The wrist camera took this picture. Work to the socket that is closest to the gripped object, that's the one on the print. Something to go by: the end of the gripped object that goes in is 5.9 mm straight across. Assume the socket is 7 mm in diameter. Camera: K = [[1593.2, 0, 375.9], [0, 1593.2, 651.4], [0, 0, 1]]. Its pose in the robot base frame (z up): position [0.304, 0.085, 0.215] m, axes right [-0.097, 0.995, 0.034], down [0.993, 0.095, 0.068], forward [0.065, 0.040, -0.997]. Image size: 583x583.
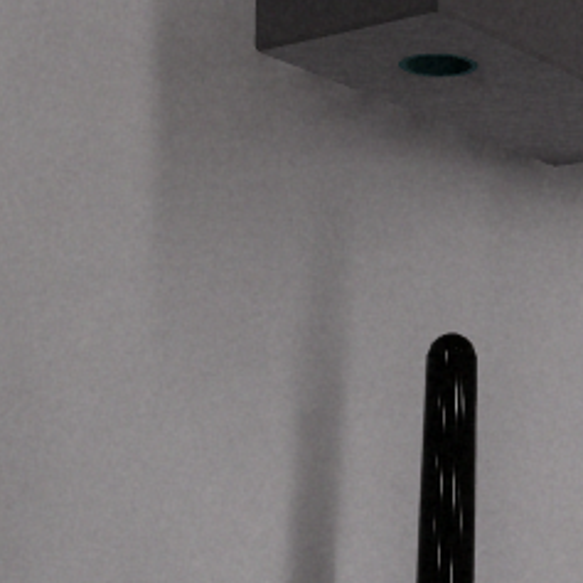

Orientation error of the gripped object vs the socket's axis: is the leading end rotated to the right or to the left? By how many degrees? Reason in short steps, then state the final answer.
Leading end at (452, 333)
20 mm back along its center line: (447, 517)
If it were straight, that would be at (446, 518)
The difference has a component of 0.9 px to the right
At about 9.2 px/mm, that's 0.9 / 9.2 = 0.1 mm
Its rear end leans asin(0.1 / 20) = 0° that way
Answer: 0°
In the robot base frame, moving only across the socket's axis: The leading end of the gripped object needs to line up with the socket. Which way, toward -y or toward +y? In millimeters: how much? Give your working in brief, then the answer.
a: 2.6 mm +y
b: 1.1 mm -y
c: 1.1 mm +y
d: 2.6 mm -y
Move to the right ≈ -2.4 mm, along [-0.07, 1.00, 0.07]
Move away from the viewer ≈ -2.3 mm, along [0.00, 0.07, -1.00]
y: -2.4 × 1.0 + -2.3 × 0.07 = -2.6 mm
Answer: d
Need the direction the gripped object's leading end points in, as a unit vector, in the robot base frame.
[-0.99, -0.07, -0.10]
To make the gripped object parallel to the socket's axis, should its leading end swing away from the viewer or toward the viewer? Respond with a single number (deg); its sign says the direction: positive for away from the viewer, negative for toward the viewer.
-6
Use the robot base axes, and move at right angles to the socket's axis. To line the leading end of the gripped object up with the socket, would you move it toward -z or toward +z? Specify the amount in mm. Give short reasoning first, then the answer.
Move to the right ≈ -2.4 mm, along [-0.07, 1.00, 0.07]
Move away from the viewer ≈ -2.3 mm, along [0.00, 0.07, -1.00]
z: -2.4 × 0.07 + -2.3 × -1.0 = 2.1 mm
Answer: +z, 2.1 mm
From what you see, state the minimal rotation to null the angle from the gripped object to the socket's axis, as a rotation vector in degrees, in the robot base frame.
[0, 6, 0]
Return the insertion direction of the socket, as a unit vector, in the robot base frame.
[-1.00, -0.07, 0.00]
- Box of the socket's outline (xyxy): [405, 55, 471, 75]
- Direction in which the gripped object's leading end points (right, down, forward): [0.03, -1.00, 0.04]
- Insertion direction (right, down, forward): [0.03, -1.00, -0.07]
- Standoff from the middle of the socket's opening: 27.8 mm
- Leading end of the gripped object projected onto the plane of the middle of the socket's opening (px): (460, 72)
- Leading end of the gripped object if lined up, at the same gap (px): (430, 330)
